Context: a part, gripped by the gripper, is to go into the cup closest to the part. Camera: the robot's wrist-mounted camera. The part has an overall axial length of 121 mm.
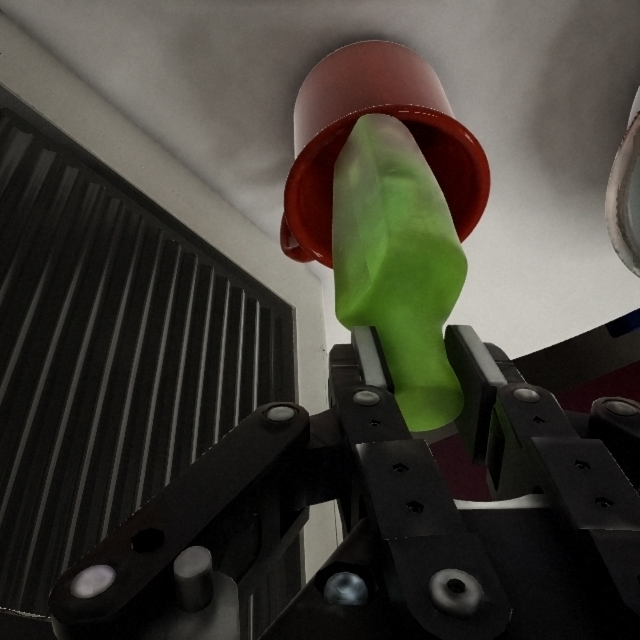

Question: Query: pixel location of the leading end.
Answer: (371, 151)
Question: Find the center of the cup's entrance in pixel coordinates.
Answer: (387, 204)
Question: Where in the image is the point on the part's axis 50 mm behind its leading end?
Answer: (387, 231)
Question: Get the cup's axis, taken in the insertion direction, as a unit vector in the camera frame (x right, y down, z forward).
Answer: [-0.06, -0.75, 0.66]
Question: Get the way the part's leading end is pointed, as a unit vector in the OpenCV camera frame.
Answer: [-0.05, -0.73, 0.68]
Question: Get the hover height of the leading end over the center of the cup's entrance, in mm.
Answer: 8.8 mm
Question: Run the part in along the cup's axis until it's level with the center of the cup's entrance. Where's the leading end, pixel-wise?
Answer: (369, 138)
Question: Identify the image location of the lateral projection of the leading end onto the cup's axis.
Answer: (389, 217)
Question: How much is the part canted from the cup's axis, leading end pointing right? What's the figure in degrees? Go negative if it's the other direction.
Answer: 0
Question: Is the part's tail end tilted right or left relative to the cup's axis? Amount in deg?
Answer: 0°
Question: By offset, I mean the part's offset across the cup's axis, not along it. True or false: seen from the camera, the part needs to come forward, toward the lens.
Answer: False
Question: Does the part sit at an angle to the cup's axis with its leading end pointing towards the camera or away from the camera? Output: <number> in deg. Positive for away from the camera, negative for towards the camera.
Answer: 1
